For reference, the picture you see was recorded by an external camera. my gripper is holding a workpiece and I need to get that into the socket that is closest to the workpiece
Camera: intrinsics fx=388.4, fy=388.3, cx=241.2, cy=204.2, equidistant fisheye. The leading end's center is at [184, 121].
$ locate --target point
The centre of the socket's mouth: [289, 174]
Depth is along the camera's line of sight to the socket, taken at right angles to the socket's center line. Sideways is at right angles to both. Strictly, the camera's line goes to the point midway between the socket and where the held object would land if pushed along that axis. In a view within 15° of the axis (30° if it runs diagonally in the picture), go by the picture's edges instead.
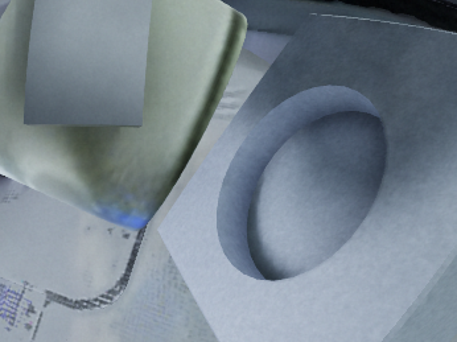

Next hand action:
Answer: Tilt the workpiece's rear end 6° toward the top of the picture and 14° toward the viewer, pivoting on its leading end. Move the workpiece 2.9 mm toward the top of the picture. Then slide it straight in.
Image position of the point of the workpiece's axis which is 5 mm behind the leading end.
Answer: [159, 108]
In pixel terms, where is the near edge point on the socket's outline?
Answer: [362, 224]
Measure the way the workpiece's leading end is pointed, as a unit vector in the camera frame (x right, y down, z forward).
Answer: [0.84, 0.39, 0.37]
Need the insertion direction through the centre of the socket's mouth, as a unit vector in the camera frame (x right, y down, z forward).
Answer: [0.70, 0.39, 0.60]
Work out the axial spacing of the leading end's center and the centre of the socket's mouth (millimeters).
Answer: 26.8 mm
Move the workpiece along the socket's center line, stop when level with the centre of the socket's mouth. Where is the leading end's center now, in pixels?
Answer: [282, 185]
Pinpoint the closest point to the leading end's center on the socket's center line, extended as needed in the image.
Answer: [193, 107]
